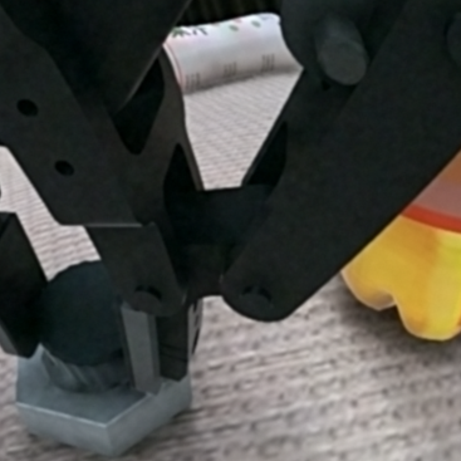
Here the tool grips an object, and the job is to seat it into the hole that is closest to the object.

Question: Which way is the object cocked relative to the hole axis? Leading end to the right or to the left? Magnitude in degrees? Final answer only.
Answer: Right, 5 deg
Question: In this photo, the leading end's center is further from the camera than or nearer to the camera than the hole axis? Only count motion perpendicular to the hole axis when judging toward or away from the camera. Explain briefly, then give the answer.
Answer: Leading end at (100, 332), hole at (95, 349)
Gap along the axis ≈ 8.0 mm
Pushed straight in, it lands at (106, 352)
Its miss has a component of 5.9 px nearer to the camera
Scale that way ≈ 2.25 px/mm
Offset = 5.9 / 2.25 = 2.6 mm
Answer: Nearer
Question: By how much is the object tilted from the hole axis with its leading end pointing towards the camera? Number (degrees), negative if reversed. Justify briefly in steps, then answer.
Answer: If it were straight, the object would be seen about 51° from end-on
It's seen about 27° from end-on
Its tail end leans 51 - 27 = 24° nearer to the camera, so its leading end points further from the camera
Answer: -24
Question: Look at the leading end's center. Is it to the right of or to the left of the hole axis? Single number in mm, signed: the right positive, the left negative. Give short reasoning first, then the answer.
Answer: Leading end at (100, 332), hole at (95, 349)
Gap along the axis ≈ 8.0 mm
Pushed straight in, it lands at (106, 352)
Its miss has a component of 9.9 px to the right
Scale that way ≈ 3.33 px/mm
Offset = 9.9 / 3.33 = 3.0 mm
Answer: 3.0
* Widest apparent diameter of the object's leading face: 110 px
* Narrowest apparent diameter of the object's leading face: 100 px
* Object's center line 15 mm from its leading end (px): (88, 308)
